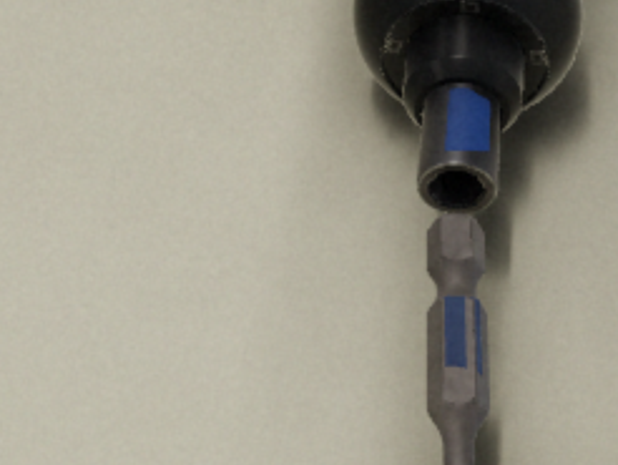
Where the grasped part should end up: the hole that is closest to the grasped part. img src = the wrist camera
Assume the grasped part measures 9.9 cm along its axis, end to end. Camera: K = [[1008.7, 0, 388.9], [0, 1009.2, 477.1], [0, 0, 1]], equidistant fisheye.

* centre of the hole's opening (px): [457, 190]
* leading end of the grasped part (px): [455, 225]
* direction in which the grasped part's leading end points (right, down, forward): [0.02, -0.93, 0.37]
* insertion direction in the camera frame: [0.09, -0.91, 0.42]
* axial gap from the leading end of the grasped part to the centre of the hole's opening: 6.3 mm
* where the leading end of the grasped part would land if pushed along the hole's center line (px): [457, 187]

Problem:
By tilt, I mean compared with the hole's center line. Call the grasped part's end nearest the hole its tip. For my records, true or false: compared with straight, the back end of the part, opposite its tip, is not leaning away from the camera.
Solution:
False

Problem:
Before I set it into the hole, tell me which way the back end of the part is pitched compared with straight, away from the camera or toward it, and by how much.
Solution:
Away from the camera by 3°

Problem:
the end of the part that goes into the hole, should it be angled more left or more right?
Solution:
right

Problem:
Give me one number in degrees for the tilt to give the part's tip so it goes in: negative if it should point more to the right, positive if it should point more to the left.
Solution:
-4°
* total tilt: 5°
